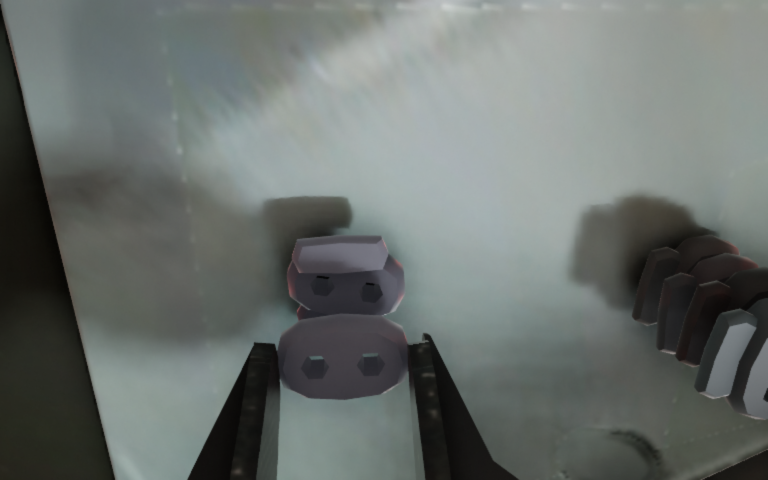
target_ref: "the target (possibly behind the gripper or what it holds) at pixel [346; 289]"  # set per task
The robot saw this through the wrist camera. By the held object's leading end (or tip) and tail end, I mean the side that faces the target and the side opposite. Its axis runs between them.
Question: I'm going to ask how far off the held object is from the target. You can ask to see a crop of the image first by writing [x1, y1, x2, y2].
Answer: [220, 220, 440, 440]
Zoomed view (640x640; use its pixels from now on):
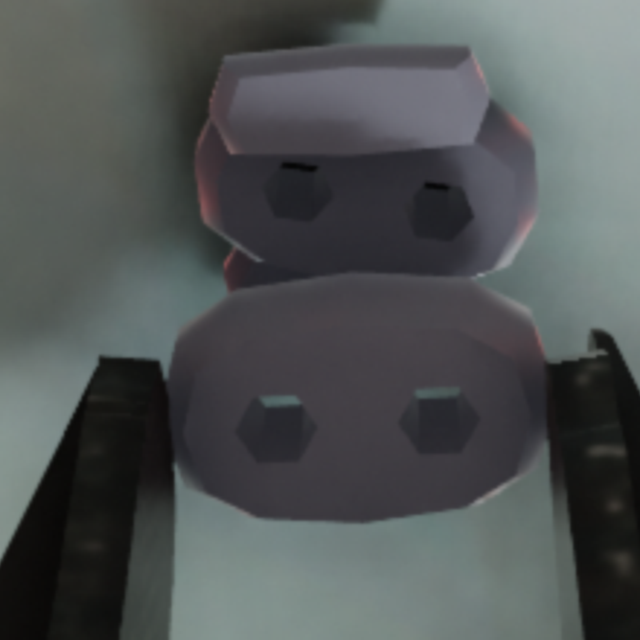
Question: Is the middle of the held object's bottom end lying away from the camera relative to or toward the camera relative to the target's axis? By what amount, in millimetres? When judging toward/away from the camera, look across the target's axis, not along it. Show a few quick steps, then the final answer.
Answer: Leading end at (359, 370), target at (369, 203)
Gap along the axis ≈ 10.9 mm
Pushed straight on, it lands at (360, 277)
Its miss has a component of 73.6 px away from the camera
Scale that way ≈ 13.8 px/mm
Offset = 73.6 / 13.8 = 5.3 mm
Final answer: Away, 5.3 mm
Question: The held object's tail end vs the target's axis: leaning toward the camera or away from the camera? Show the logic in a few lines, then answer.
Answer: Leading end at (359, 370)
10 mm back along its center line: (357, 448)
If it were straight, that would be at (358, 472)
The difference has a component of 22.5 px toward the camera
At about 15.42 px/mm, that's 22.5 / 15.42 = 1.5 mm
Its tail end leans asin(1.5 / 10) = 9° that way, so its leading end points away from the camera
Final answer: Toward
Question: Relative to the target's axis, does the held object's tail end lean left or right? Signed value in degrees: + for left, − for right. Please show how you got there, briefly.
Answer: Leading end at (359, 370)
10 mm back along its center line: (357, 448)
If it were straight, that would be at (358, 472)
The difference has a component of 1.7 px left
At about 18.57 px/mm, that's 1.7 / 18.57 = 0.1 mm
Its tail end leans asin(0.1 / 10) = 1° that way, so its leading end points right
Final answer: 1
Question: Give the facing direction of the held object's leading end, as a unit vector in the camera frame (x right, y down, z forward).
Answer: [-0.04, -0.26, 0.96]
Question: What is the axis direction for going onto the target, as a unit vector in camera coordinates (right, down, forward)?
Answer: [-0.05, -0.40, 0.92]
